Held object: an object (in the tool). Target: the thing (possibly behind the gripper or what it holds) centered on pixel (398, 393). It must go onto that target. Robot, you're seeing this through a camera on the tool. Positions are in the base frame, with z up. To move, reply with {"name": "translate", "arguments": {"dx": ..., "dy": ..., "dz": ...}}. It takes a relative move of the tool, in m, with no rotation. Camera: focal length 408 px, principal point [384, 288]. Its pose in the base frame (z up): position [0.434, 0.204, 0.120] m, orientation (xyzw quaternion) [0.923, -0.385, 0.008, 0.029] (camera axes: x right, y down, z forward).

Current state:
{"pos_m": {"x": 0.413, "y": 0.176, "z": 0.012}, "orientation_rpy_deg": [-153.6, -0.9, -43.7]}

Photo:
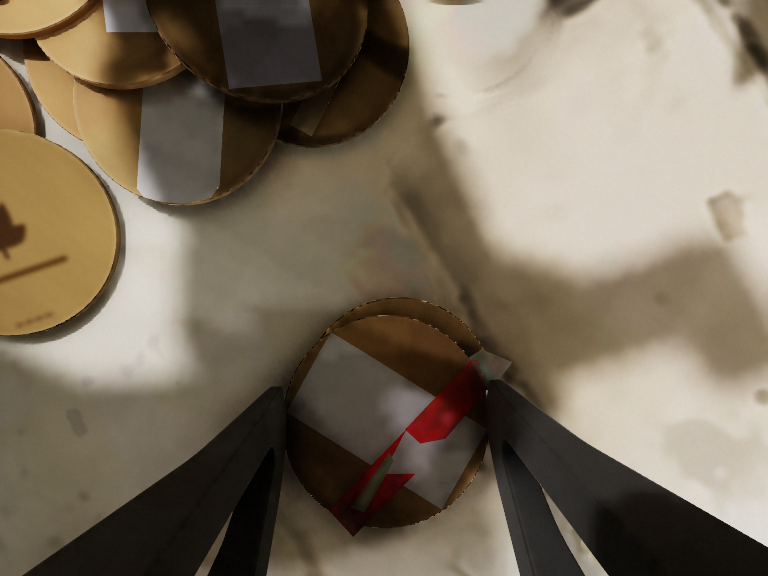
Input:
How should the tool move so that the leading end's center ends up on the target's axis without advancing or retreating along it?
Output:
{"name": "translate", "arguments": {"dx": 0.006, "dy": 0.000, "dz": 0.000}}
